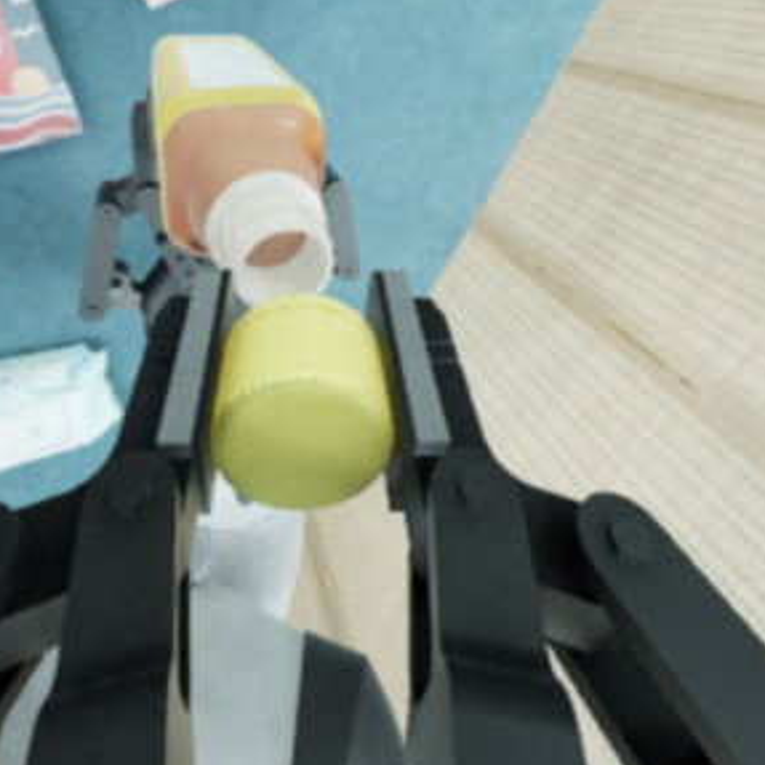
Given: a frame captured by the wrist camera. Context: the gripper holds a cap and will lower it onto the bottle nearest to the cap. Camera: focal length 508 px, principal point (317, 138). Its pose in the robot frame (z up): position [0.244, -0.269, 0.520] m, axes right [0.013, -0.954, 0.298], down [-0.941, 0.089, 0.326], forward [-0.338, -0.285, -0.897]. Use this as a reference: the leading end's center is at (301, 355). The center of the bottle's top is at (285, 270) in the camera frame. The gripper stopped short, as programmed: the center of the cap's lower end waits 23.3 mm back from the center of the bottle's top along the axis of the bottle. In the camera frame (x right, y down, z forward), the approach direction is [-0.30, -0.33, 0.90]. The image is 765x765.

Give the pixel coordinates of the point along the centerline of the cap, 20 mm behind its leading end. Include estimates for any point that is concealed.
(302, 444)
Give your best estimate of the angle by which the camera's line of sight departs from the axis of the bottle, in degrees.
36.6 deg
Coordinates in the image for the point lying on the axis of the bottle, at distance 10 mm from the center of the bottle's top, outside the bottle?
(296, 295)
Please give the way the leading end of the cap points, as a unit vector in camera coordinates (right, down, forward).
[-0.04, -0.33, 0.94]
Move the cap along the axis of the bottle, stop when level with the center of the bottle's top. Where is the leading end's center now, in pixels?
(275, 287)
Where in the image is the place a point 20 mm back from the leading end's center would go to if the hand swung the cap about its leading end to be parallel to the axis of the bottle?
(333, 440)
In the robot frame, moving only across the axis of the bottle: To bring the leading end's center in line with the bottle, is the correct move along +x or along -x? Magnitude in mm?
+x, 4 mm
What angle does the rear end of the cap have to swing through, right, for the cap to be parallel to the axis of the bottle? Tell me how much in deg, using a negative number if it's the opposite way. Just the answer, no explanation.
14.1
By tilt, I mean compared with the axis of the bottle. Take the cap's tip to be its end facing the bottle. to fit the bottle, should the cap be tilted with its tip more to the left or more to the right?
left
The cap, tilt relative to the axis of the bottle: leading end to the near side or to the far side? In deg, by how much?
Far side, 4.9 deg
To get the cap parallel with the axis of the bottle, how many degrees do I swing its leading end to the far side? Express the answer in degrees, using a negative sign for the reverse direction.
-4.9
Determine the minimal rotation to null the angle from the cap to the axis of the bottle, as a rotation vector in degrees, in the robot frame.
[15, 0, 0]
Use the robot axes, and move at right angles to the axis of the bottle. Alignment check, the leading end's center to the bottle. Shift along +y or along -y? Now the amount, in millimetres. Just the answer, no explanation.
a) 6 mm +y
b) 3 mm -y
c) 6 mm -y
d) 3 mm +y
b
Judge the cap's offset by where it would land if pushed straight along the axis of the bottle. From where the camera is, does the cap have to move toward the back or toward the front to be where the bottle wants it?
front
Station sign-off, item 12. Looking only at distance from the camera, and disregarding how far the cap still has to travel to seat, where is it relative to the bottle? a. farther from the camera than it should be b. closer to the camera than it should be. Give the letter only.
a
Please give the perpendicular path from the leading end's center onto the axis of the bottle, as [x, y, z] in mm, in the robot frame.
[4.5, -2.5, 0.0]
